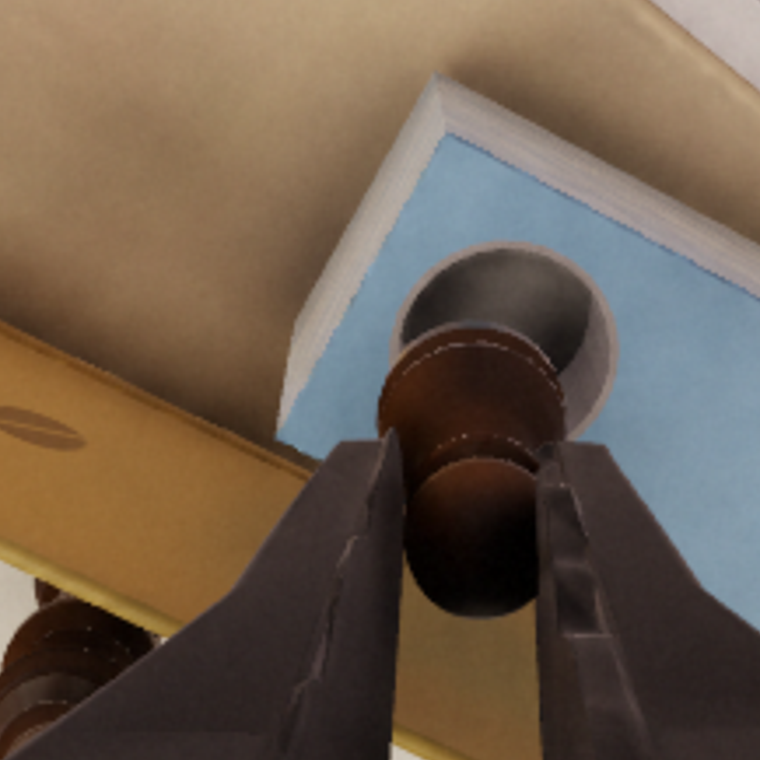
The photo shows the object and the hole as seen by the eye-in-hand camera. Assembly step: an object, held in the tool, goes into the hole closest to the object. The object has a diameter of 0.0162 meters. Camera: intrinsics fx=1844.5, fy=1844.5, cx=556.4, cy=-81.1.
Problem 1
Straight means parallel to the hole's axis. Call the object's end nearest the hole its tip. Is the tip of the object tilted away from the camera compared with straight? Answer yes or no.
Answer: no
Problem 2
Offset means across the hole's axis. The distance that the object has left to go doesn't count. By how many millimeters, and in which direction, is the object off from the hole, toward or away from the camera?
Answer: 2 mm toward the camera
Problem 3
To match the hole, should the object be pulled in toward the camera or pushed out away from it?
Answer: Pushed out
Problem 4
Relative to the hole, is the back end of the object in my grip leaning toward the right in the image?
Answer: No
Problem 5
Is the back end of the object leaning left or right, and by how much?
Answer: Left, 2°
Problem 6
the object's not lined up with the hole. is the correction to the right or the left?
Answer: to the right
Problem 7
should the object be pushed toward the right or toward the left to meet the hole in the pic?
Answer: toward the right
